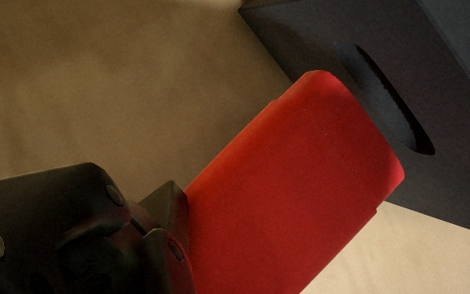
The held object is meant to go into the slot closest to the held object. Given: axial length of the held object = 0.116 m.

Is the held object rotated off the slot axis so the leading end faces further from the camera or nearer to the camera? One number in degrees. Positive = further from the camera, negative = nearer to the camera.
9
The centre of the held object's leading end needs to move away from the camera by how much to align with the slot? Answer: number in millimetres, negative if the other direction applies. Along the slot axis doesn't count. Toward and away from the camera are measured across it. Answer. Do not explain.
6.4
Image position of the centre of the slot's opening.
(384, 99)
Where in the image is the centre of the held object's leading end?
(355, 125)
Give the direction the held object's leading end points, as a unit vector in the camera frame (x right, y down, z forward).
[0.70, -0.67, 0.24]
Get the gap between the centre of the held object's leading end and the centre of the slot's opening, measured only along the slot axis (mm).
13.6
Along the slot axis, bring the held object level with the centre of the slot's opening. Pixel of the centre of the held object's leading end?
(389, 93)
